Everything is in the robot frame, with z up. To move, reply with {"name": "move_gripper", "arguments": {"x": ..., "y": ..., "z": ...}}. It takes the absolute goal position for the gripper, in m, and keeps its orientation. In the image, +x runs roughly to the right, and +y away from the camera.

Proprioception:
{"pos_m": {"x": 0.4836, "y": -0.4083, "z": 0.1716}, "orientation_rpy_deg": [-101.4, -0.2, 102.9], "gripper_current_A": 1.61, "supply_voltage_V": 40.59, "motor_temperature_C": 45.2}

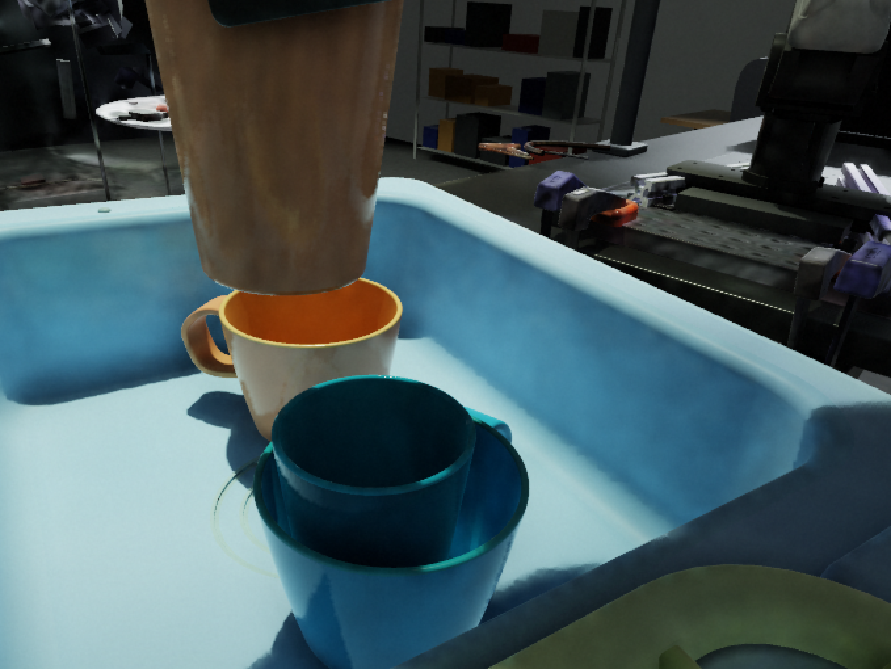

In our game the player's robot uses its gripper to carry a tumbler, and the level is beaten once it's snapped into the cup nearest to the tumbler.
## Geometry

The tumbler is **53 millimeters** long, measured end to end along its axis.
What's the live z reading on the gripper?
0.1716
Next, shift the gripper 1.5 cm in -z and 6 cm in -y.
{"name": "move_gripper", "arguments": {"x": 0.4836, "y": -0.4683, "z": 0.1566}}
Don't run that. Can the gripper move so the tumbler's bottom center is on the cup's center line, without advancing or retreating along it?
{"name": "move_gripper", "arguments": {"x": 0.5016, "y": -0.4173, "z": 0.1716}}
